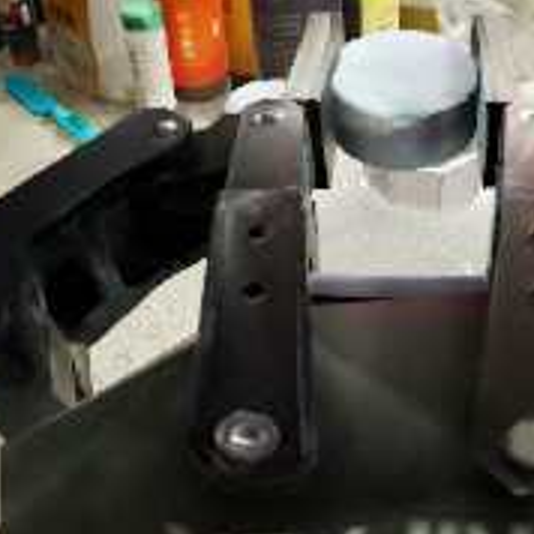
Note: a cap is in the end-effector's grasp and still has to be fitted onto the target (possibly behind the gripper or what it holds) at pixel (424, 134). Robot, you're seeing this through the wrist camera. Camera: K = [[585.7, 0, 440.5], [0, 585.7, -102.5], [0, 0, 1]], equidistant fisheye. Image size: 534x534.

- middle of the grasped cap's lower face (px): [402, 121]
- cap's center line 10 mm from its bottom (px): [402, 84]
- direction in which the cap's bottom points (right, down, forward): [-0.03, 0.95, 0.31]
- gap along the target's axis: 0.0021 m
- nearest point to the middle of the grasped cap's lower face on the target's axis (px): [425, 126]
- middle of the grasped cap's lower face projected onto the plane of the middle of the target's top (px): [402, 128]
